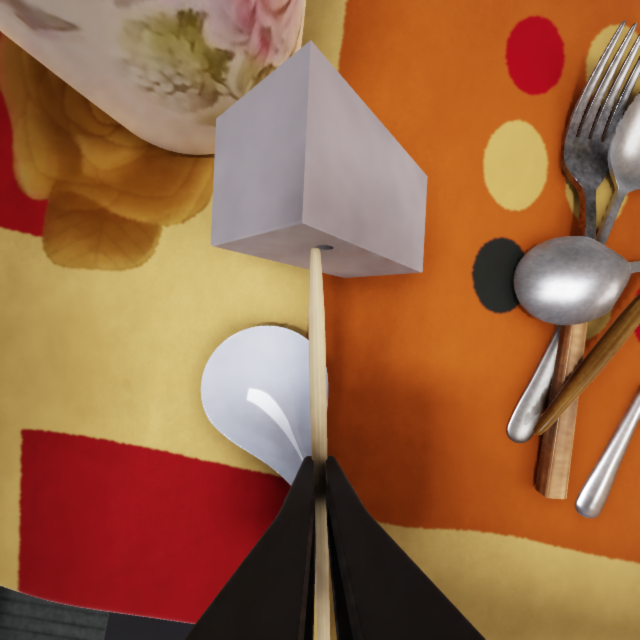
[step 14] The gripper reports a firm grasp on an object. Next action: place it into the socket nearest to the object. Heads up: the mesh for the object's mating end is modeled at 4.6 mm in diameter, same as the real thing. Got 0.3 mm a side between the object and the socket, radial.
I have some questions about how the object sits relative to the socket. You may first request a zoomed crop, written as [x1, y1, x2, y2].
[260, 230, 360, 330]
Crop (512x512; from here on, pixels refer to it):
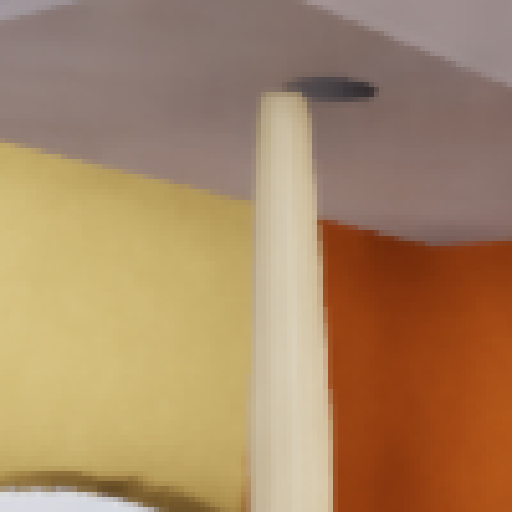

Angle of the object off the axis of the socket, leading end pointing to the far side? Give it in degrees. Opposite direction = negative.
-15

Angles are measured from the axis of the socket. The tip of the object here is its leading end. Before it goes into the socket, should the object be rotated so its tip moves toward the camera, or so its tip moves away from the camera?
It should be rotated so its tip moves away from the camera.

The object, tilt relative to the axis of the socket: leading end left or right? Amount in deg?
left, 4 degrees

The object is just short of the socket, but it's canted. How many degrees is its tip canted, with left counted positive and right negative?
+4°

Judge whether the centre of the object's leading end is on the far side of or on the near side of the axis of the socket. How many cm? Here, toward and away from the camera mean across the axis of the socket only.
near side, 0.2 cm

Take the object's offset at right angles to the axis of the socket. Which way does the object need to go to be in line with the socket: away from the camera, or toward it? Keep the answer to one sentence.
It needs to go away from the camera.
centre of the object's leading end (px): (282, 92)
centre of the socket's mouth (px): (329, 89)
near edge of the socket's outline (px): (331, 77)
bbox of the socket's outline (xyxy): [282, 77, 377, 101]
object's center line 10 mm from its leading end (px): (286, 279)
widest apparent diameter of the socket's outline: 95 px
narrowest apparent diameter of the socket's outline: 24 px
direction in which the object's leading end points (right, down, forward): [-0.02, -0.96, -0.27]
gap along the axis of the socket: 0.1 cm
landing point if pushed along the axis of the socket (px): (283, 77)
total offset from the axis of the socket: 0.3 cm
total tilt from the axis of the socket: 16 degrees
